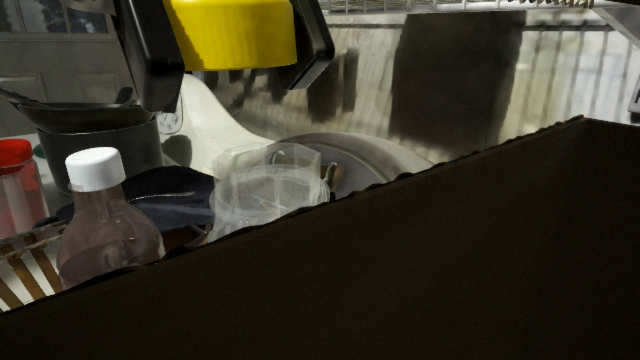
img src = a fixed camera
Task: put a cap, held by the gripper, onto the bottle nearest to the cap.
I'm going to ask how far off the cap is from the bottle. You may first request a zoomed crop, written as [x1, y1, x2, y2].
[40, 0, 330, 290]
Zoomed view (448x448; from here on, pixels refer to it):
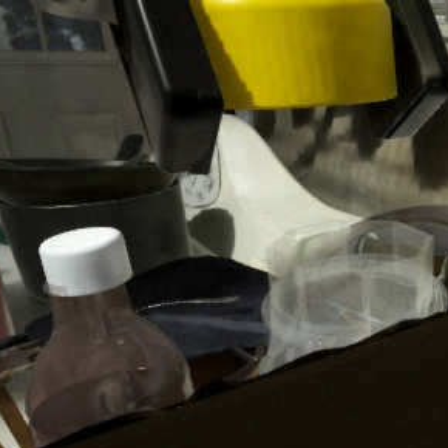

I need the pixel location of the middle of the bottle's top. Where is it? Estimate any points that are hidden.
[352, 242]

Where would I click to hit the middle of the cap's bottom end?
[293, 102]

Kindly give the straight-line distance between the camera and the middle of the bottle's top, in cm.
10.5 cm

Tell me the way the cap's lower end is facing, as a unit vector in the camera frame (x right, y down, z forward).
[0.04, 0.93, 0.35]

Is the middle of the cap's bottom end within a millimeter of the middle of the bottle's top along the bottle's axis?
No

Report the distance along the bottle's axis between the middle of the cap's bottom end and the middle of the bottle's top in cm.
2.4 cm

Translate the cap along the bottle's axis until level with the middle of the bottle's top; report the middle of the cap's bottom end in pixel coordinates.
[304, 235]

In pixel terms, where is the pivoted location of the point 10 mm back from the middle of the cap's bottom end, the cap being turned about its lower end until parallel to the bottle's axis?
[287, 38]

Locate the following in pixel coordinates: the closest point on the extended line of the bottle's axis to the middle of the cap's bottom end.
[345, 104]

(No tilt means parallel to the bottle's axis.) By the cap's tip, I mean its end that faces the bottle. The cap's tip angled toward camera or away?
toward

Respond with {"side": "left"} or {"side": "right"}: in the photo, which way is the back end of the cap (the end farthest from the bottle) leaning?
{"side": "left"}

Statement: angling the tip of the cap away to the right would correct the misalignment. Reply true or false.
false

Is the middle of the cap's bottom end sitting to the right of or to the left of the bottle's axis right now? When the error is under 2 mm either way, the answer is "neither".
Left

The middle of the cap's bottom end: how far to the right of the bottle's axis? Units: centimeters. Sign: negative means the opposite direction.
-0.9

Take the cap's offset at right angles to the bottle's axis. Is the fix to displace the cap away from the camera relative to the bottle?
No

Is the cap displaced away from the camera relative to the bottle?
Yes

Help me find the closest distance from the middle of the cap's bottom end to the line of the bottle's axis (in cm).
1.0 cm
